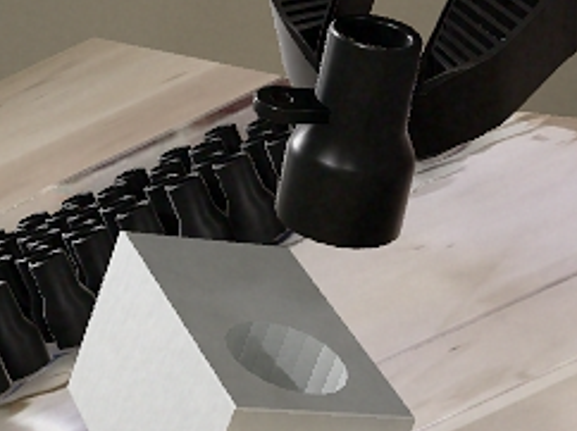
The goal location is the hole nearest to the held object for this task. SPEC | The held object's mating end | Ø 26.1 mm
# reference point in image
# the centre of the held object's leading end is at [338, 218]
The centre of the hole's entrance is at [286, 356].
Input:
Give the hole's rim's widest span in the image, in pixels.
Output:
128
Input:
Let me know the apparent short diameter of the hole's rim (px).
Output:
59
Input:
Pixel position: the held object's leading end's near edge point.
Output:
[328, 245]
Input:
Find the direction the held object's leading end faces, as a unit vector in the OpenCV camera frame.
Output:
[-0.14, 0.84, 0.53]
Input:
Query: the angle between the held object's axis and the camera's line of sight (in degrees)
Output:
64
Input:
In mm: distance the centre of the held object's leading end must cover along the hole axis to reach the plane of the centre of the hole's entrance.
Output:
34.2 mm
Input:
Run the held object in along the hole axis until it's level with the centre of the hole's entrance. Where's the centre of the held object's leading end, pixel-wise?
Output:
[283, 355]
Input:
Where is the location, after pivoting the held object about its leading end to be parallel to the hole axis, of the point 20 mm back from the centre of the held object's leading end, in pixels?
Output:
[372, 132]
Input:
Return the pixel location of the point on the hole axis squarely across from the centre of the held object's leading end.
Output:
[341, 219]
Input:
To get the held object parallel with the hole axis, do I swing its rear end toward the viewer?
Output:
No
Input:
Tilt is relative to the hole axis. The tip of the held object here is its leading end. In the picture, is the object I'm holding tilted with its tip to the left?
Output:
No
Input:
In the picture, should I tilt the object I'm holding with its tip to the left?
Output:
Yes
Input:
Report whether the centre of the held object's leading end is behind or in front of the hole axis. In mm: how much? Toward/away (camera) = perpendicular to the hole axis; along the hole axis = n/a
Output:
0.3 mm behind
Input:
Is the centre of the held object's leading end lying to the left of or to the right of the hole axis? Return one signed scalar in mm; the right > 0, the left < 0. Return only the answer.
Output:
-0.7
